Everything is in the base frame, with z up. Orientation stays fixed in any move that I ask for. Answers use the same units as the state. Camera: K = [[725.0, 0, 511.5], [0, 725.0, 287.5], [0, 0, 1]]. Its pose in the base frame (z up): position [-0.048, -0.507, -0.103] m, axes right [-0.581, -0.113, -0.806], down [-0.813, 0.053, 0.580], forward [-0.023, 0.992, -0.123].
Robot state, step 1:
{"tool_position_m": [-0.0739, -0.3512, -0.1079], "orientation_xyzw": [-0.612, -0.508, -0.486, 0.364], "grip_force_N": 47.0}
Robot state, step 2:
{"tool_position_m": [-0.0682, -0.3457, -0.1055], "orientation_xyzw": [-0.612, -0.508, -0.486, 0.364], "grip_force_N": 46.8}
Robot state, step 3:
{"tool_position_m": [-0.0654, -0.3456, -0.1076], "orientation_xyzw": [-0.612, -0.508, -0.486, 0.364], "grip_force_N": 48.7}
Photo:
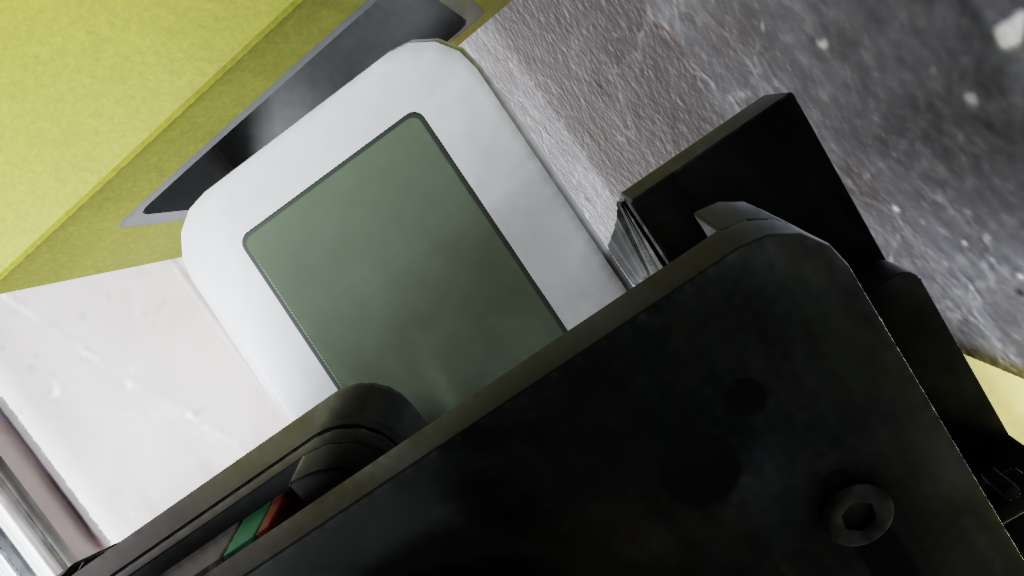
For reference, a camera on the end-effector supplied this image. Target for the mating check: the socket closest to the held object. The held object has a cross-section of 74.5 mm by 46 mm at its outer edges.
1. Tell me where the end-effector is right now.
[-0.0654, -0.3456, -0.1076]
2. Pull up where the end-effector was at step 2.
[-0.0682, -0.3457, -0.1055]
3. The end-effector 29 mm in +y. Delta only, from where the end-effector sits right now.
[0.0000, 0.0290, 0.0000]
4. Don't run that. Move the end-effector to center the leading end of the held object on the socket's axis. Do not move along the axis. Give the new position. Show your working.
Now at [-0.0654, -0.3456, -0.1076]
Move by [0.0000, -0.0008, -0.0001]
x: -0.0654 + 0.0000 = -0.0654
y: -0.3456 - 0.0008 = -0.3464
z: -0.1076 - 0.0001 = -0.1077
So: [-0.0654, -0.3464, -0.1077]
